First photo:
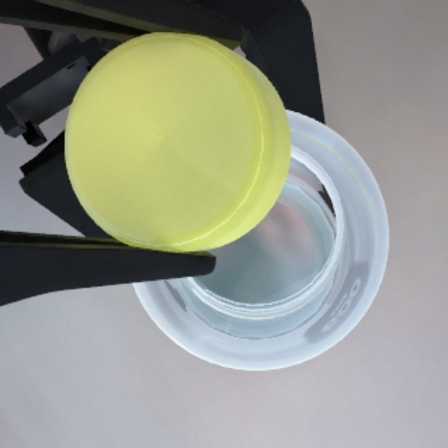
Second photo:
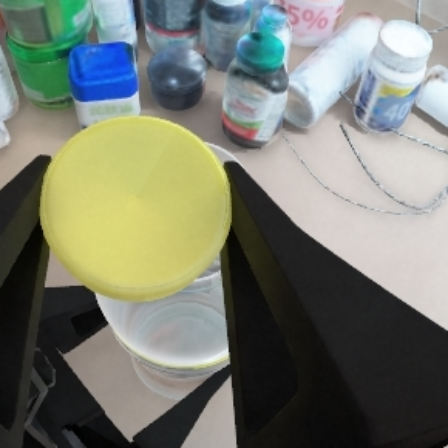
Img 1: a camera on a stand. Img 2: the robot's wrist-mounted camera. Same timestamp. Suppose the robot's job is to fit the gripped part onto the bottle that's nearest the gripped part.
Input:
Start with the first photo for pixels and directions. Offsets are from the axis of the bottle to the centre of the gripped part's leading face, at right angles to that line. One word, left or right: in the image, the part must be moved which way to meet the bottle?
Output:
right
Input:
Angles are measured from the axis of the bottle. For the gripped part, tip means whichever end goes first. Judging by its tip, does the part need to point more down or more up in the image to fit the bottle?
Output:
down
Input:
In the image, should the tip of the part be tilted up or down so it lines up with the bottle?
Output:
down
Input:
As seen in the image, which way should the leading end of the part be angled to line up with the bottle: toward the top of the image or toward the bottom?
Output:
bottom
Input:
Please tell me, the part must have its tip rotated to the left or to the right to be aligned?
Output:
To the left.
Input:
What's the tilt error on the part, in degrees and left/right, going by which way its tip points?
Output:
14° right
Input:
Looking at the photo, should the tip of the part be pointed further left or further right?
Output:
It should be pointed further left.
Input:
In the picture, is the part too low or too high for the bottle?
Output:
It's too high in the picture.
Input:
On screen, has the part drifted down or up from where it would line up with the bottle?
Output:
Up
